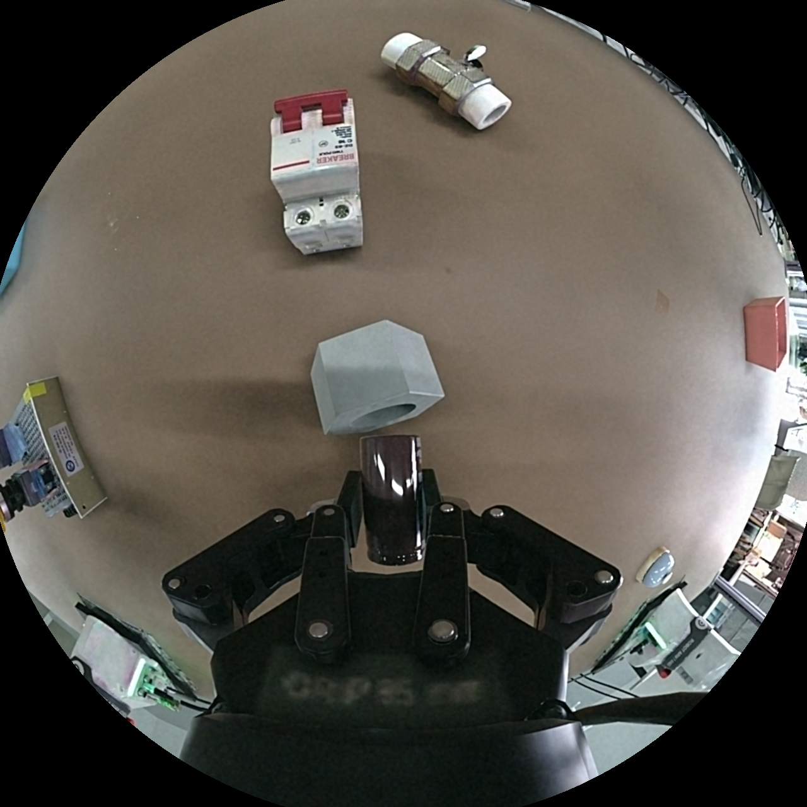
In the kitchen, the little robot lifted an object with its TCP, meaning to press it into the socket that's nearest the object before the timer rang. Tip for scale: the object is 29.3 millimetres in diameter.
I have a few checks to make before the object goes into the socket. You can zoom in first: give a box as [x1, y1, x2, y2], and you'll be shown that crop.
[250, 360, 470, 580]
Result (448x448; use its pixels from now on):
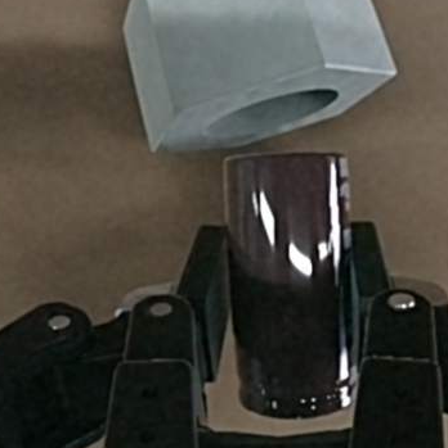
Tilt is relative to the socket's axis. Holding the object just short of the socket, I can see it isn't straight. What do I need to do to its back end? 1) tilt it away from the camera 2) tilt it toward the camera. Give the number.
2
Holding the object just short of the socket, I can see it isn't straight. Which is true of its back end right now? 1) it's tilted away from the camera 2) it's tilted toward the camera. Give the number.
1
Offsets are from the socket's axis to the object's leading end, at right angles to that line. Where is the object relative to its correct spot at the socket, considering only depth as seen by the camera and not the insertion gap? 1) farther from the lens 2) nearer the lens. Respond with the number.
1
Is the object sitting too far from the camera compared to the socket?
Yes
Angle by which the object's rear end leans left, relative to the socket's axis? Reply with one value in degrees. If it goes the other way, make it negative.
14
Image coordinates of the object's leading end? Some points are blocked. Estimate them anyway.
[285, 155]
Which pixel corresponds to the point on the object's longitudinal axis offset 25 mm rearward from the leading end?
[290, 260]
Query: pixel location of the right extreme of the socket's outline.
[339, 95]
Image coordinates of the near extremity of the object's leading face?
[282, 152]
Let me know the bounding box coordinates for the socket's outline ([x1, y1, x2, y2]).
[203, 88, 338, 137]
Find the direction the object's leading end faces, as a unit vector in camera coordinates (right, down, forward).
[-0.05, -0.99, 0.16]
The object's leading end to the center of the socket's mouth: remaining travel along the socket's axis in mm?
7.7 mm
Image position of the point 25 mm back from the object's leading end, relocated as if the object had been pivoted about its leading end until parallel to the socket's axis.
[316, 256]
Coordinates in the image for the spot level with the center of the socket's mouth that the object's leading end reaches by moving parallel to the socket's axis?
[276, 125]
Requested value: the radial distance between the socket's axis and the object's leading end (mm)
12.5
